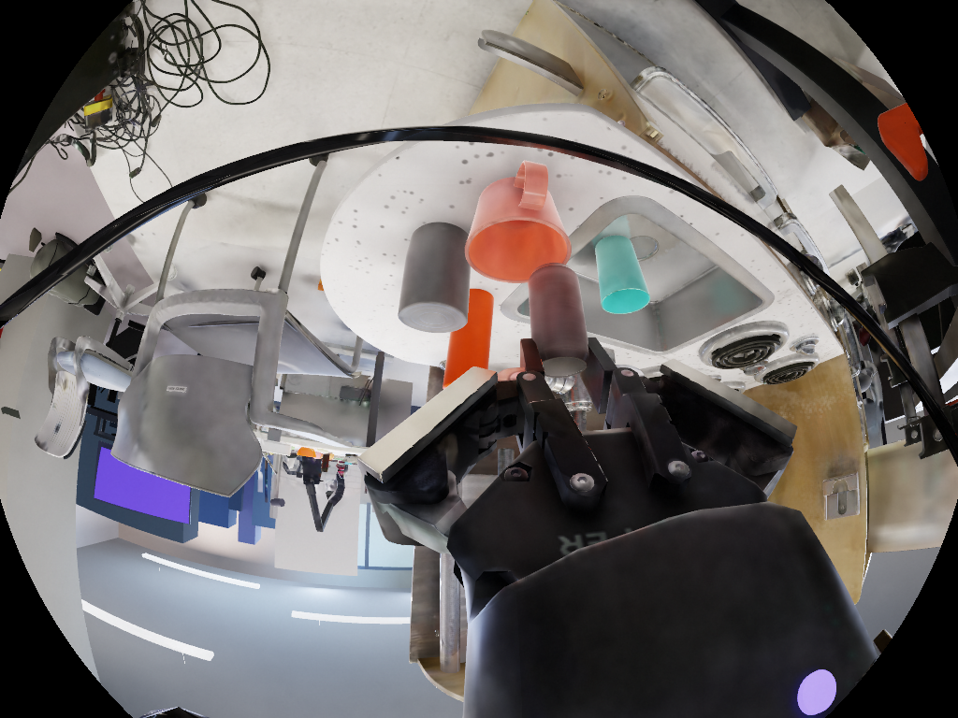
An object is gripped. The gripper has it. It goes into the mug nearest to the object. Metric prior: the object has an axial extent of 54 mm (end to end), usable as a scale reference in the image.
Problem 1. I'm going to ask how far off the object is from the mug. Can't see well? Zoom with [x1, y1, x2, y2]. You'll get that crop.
[380, 150, 670, 440]
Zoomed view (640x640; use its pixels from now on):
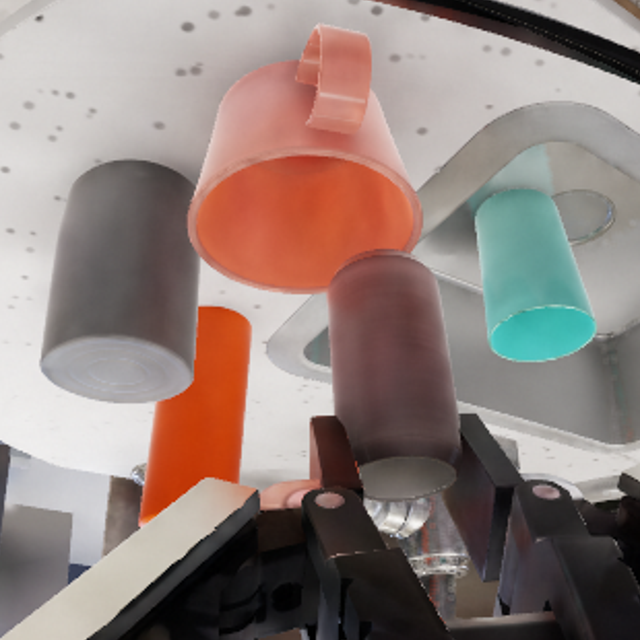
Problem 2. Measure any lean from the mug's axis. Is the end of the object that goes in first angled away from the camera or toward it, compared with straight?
away
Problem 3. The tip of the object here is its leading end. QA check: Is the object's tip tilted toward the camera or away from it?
The tip is tilted 5° away from the camera.
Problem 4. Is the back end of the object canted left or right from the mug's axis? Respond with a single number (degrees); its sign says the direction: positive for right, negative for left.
1
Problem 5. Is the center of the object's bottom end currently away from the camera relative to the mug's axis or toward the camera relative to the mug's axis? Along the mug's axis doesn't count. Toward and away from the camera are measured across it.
away
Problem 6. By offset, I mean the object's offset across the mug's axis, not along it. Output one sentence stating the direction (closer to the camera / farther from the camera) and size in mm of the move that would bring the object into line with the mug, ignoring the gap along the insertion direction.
Move it 7.4 mm closer to the camera.
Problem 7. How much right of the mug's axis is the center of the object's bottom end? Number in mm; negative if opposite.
17.8
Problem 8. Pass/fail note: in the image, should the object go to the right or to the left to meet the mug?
To the left
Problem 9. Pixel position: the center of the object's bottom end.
x=381, y=280
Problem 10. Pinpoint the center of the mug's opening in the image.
x=305, y=230
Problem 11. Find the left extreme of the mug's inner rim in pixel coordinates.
x=198, y=239
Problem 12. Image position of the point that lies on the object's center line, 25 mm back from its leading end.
x=390, y=364
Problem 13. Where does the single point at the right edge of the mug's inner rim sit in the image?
x=414, y=225
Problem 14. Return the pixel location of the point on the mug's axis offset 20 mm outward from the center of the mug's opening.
x=308, y=297
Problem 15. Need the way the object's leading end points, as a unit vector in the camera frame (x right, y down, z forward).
[0.03, -0.90, 0.44]
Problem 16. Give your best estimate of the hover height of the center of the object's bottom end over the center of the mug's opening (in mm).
11.1
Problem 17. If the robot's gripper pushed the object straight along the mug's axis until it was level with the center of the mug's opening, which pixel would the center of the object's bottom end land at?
x=377, y=244
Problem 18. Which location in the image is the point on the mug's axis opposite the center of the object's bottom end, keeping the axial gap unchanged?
x=307, y=266
